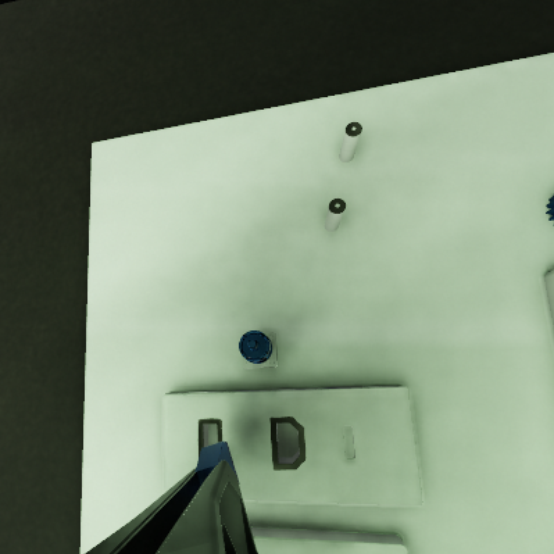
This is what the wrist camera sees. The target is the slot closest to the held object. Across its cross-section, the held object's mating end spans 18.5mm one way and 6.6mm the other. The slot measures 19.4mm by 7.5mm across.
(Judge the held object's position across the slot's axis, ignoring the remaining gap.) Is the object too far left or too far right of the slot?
right
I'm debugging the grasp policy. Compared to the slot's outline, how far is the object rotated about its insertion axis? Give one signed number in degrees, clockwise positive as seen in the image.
-17°
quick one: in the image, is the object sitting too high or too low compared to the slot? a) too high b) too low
b
